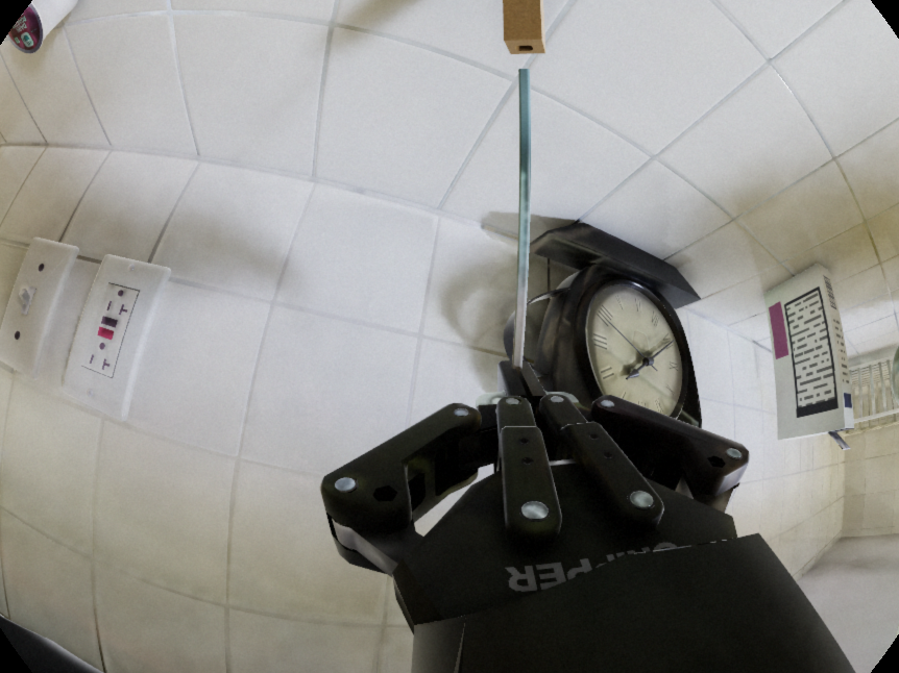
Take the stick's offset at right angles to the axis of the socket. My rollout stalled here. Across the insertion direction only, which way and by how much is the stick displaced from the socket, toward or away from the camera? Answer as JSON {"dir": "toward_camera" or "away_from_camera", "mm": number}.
{"dir": "away_from_camera", "mm": 1.9}
